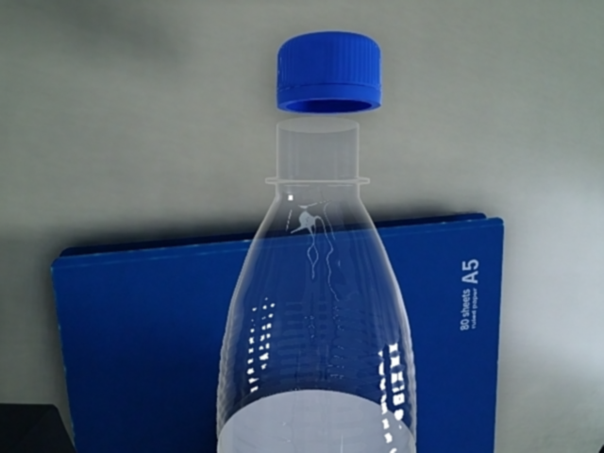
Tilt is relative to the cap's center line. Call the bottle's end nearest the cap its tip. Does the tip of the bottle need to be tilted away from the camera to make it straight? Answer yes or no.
no

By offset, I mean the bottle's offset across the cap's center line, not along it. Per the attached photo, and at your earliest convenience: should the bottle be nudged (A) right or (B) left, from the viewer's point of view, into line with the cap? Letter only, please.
A
